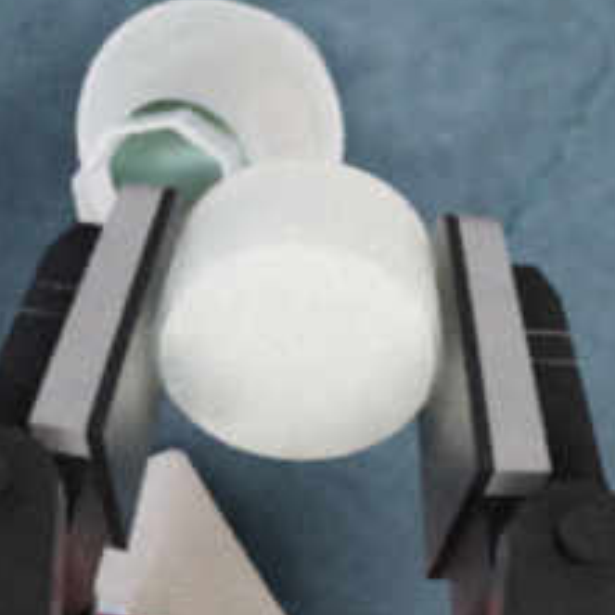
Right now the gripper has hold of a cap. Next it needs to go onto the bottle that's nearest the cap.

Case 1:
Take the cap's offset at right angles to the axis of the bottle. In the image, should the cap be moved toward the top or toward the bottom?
Top

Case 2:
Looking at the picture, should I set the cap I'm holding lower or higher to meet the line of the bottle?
higher

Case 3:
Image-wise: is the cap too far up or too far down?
Too far down

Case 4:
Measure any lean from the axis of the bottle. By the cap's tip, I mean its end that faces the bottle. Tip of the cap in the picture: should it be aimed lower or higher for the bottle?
lower

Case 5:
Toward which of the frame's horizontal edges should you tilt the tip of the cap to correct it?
Toward the bottom edge

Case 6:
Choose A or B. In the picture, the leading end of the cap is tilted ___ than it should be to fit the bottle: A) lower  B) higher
B

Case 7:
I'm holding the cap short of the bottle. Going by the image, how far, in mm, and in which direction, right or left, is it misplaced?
22.2 mm, right
